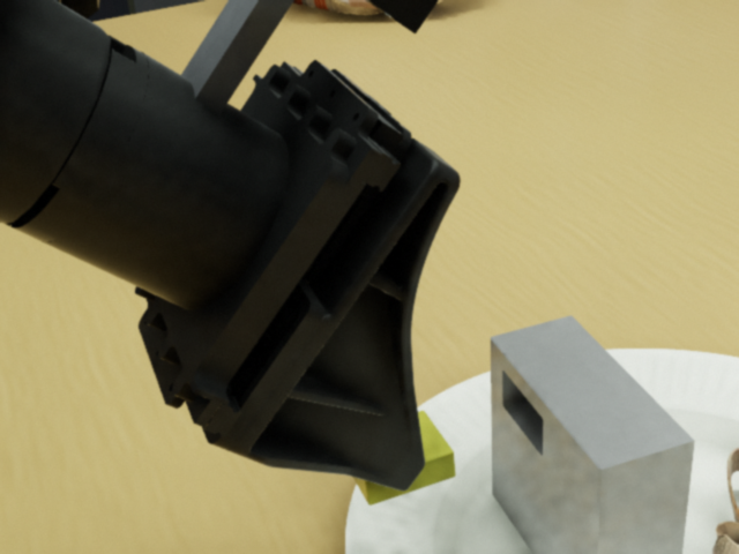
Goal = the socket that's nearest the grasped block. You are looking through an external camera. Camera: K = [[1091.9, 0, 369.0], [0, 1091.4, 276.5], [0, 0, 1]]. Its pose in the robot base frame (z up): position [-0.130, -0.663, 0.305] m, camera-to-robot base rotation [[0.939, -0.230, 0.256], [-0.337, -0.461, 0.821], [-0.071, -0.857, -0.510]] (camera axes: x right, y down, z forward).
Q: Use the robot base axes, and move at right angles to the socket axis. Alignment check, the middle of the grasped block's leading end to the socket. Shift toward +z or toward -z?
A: +z
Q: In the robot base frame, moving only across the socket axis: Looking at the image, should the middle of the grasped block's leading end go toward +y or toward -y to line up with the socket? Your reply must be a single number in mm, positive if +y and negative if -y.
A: 1.2
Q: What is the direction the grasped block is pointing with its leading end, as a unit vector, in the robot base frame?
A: [1.00, 0.01, 0.03]
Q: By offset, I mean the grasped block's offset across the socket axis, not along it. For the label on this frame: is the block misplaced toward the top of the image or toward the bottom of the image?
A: Bottom
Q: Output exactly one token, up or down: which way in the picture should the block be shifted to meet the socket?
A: up
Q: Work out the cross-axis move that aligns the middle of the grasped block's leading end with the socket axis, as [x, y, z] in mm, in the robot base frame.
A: [0.0, 1.2, 1.8]
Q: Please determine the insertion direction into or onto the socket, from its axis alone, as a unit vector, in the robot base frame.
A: [1.00, 0.00, 0.00]
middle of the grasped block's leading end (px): (439, 442)
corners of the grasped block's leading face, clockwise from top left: (423, 408), (454, 451), (456, 477), (426, 434)
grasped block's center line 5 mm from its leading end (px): (426, 446)
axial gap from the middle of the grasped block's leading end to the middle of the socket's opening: 32.2 mm
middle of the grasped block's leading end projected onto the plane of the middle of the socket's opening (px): (523, 418)
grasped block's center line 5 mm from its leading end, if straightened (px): (426, 446)
